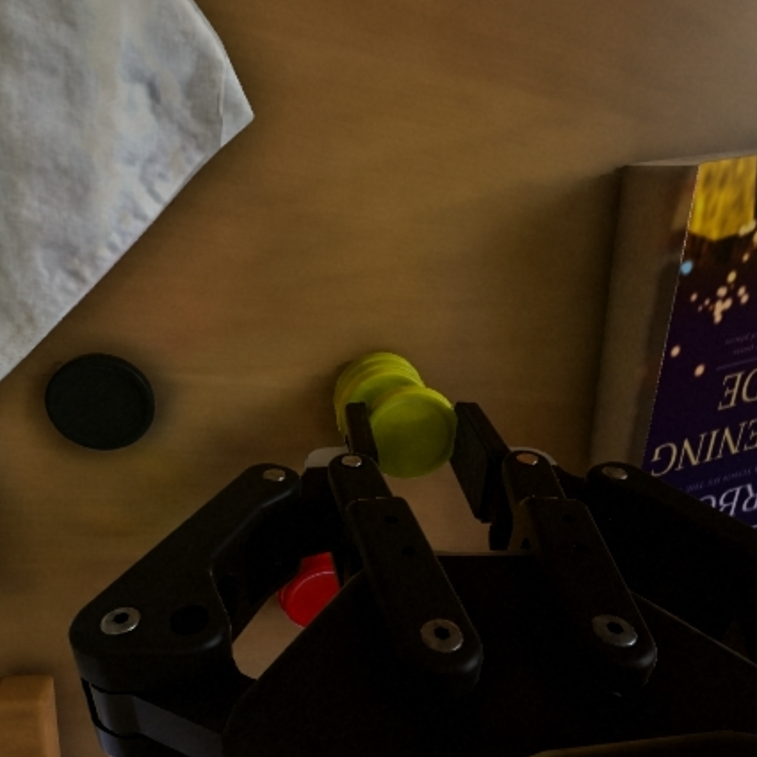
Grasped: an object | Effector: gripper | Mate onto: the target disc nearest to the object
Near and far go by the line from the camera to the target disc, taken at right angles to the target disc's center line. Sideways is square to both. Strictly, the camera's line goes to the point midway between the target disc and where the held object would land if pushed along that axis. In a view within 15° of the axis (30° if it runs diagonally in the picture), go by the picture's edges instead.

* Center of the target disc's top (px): (386, 417)
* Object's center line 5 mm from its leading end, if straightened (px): (413, 436)
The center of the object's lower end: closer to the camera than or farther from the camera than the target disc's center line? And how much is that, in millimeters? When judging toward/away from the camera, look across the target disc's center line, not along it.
Farther, 4.8 mm
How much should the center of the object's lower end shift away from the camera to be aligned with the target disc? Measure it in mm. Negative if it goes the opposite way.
-4.8
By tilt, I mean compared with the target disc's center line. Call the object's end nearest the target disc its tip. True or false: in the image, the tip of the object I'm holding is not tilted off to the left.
True
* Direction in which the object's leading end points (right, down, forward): [-0.04, -0.48, 0.88]
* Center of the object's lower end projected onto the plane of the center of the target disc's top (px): (402, 422)
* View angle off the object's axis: 29 degrees
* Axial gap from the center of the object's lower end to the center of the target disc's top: 5.9 mm
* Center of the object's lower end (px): (407, 429)
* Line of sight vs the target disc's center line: 30 degrees
